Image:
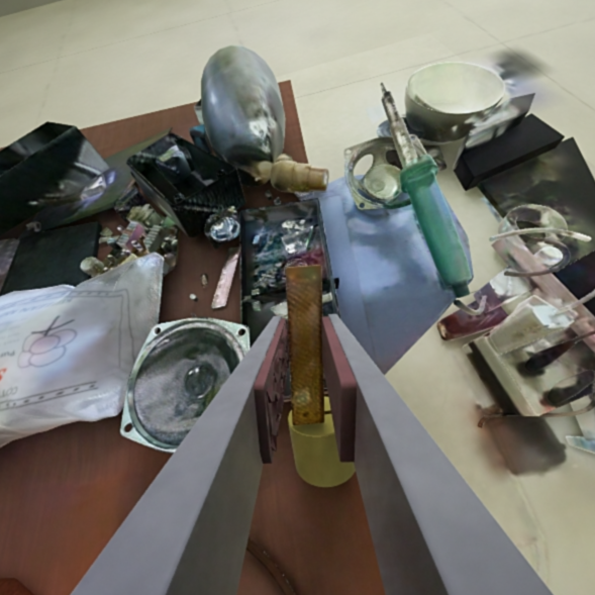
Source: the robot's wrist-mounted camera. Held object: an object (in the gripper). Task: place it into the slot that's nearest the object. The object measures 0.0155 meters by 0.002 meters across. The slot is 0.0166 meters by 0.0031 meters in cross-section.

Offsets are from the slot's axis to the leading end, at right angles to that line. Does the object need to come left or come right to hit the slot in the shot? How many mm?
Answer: Right, 6.5 mm
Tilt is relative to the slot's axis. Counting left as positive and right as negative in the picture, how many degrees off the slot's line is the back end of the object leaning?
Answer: -5°
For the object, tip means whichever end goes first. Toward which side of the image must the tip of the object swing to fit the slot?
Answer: Right
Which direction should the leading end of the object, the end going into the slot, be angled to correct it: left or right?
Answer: right
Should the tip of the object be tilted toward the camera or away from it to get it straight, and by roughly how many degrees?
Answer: Toward the camera, 4°
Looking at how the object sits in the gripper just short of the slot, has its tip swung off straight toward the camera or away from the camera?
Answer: Its tip has swung 4° away from the camera.
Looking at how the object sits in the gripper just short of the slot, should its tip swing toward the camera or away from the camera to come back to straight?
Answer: Its tip should swing 4° toward the camera.
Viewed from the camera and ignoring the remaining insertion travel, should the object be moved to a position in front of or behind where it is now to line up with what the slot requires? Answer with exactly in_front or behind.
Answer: behind
